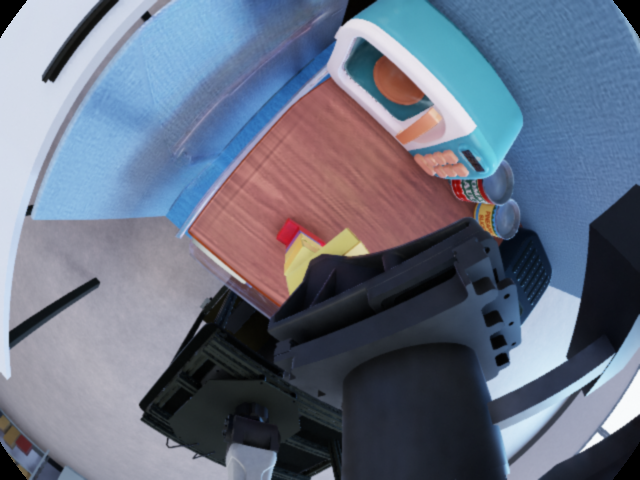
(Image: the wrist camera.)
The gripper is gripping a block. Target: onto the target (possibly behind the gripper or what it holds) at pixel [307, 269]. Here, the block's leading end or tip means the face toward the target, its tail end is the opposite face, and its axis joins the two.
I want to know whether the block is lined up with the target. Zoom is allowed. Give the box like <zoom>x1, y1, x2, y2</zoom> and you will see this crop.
<zoom>250, 180, 390, 320</zoom>
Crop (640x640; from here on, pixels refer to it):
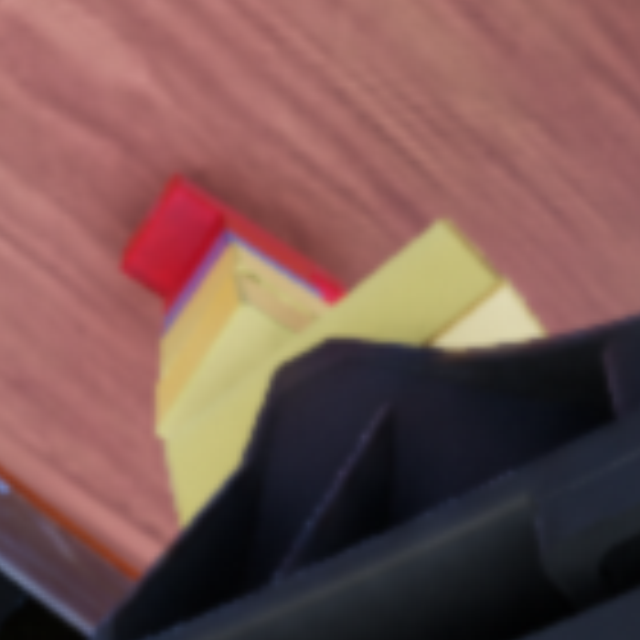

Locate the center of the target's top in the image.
(264, 410)

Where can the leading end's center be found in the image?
(351, 387)

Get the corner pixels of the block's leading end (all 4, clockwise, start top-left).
(159, 442), (444, 213), (535, 332), (265, 543)

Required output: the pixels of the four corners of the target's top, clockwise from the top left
(241, 298), (377, 382), (287, 514), (151, 437)

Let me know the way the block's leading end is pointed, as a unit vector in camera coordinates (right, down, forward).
[-0.22, -0.37, 0.90]

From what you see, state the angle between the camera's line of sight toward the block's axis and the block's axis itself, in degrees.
31 degrees

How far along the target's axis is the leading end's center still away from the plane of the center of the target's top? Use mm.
Hard to tell from this far: roughly 4 to 27 mm. A closer look would settle it.

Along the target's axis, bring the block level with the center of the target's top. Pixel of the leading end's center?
(342, 369)

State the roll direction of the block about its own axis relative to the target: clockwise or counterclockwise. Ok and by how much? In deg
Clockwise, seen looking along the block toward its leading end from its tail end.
Clockwise, 17 degrees

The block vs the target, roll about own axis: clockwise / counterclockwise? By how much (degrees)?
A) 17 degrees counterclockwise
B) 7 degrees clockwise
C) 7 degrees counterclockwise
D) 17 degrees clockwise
D

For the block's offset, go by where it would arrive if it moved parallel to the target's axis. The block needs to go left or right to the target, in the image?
Left

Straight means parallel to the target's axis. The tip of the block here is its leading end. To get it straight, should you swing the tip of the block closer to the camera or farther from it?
farther

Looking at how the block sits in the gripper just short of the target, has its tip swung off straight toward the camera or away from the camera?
Its tip has swung 11° toward the camera.
